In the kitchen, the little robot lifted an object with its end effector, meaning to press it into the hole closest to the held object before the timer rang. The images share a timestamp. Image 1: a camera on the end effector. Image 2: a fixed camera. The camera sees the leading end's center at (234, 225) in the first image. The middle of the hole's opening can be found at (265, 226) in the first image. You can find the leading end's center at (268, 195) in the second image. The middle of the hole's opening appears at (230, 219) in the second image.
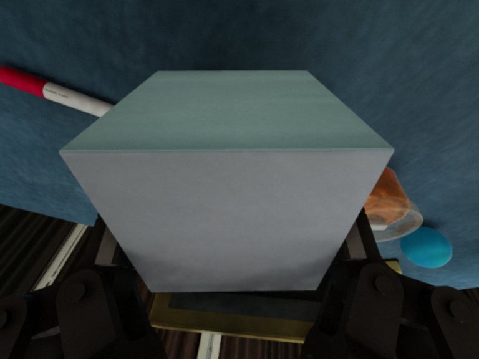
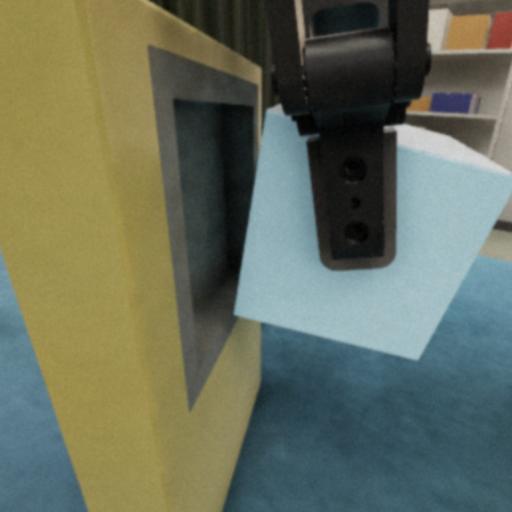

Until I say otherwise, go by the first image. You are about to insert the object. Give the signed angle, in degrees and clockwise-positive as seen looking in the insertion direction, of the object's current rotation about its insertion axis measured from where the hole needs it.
-5°
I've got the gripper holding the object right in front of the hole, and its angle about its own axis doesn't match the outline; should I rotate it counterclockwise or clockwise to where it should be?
Rotate it 5° clockwise.
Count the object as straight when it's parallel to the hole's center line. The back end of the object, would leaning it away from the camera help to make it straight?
No
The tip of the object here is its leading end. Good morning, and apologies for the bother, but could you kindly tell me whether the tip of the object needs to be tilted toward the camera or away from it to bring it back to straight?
Away
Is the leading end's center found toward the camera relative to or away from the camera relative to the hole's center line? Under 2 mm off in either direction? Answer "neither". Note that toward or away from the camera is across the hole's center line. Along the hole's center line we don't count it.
toward
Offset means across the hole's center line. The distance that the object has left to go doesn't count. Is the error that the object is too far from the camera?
No
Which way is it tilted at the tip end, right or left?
right
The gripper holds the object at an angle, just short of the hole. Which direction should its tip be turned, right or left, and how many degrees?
Left, 2 degrees
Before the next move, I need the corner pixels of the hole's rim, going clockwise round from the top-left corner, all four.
(214, 175), (319, 182), (344, 304), (189, 289)
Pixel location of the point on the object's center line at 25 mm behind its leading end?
(233, 192)
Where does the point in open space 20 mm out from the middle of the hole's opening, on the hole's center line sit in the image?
(269, 209)
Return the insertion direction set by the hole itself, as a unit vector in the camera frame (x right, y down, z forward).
[-0.01, 0.64, 0.77]
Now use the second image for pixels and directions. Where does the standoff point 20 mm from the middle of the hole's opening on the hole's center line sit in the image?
(285, 223)
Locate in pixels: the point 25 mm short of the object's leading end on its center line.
(329, 210)
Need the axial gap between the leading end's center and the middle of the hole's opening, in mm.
10 mm
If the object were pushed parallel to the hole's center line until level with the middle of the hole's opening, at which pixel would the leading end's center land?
(243, 193)
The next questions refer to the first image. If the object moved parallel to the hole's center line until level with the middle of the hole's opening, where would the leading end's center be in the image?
(234, 233)
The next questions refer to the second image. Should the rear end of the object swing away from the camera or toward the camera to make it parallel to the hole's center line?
toward
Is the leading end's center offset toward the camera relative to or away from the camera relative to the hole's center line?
away
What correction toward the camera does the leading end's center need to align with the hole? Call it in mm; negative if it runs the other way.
16
